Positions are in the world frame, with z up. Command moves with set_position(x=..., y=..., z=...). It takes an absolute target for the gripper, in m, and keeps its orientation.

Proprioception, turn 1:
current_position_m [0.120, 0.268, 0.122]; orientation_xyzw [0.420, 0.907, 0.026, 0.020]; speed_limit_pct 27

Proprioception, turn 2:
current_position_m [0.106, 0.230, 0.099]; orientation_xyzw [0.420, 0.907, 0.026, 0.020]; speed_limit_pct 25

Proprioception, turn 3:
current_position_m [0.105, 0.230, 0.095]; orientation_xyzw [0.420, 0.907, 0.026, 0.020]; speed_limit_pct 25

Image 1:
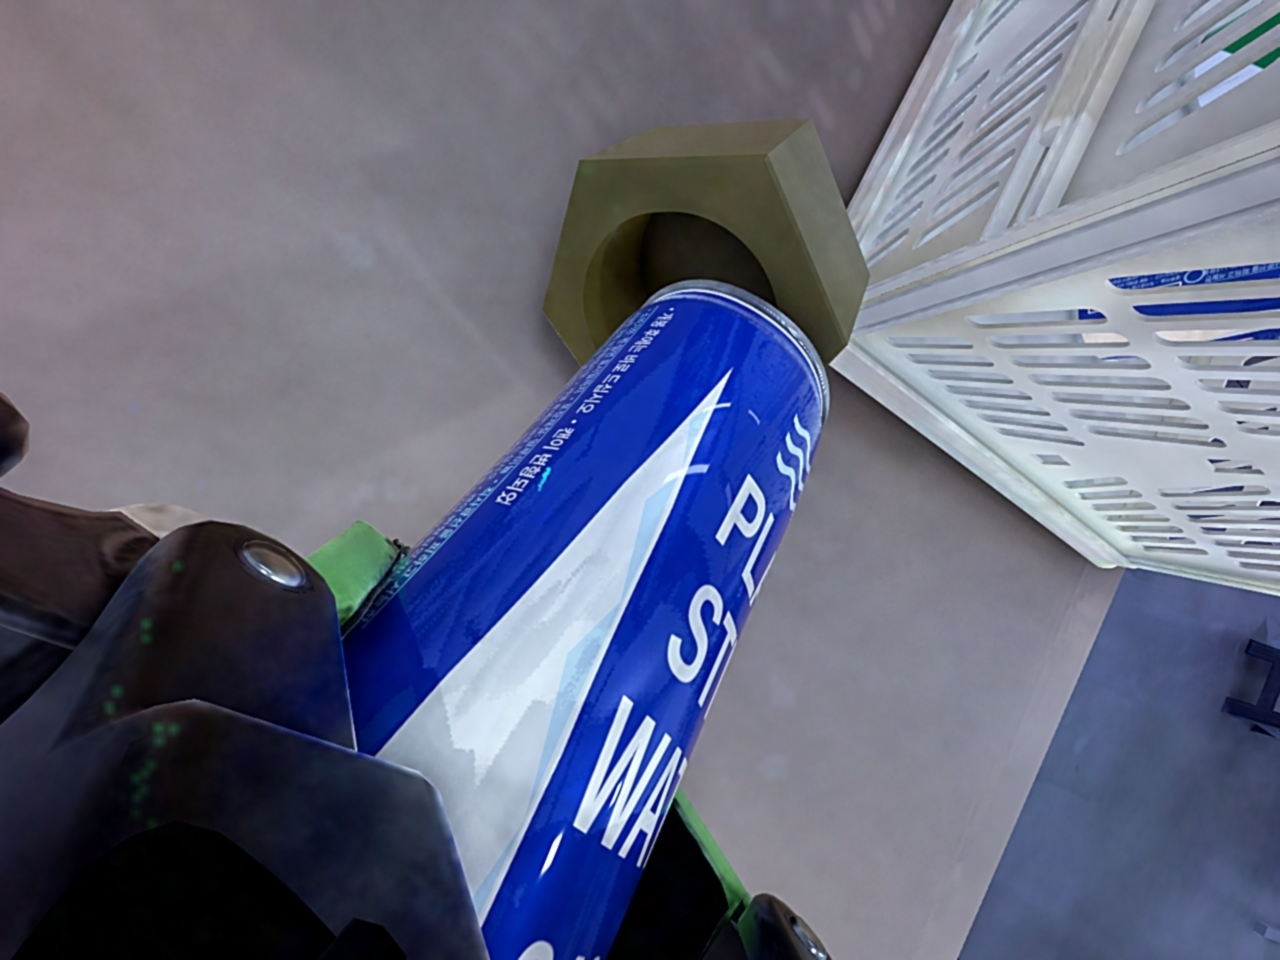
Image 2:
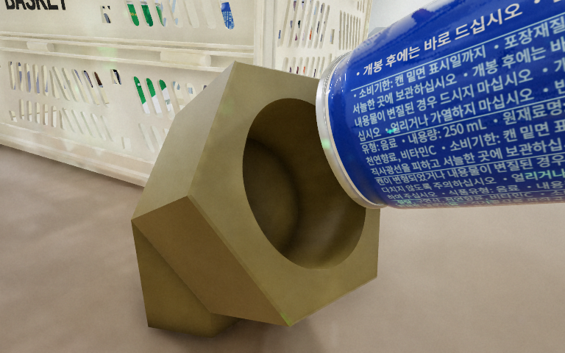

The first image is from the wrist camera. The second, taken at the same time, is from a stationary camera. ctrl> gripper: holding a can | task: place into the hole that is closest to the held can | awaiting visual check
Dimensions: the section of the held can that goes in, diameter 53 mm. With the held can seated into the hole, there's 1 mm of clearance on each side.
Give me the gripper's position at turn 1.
[0.120, 0.268, 0.122]
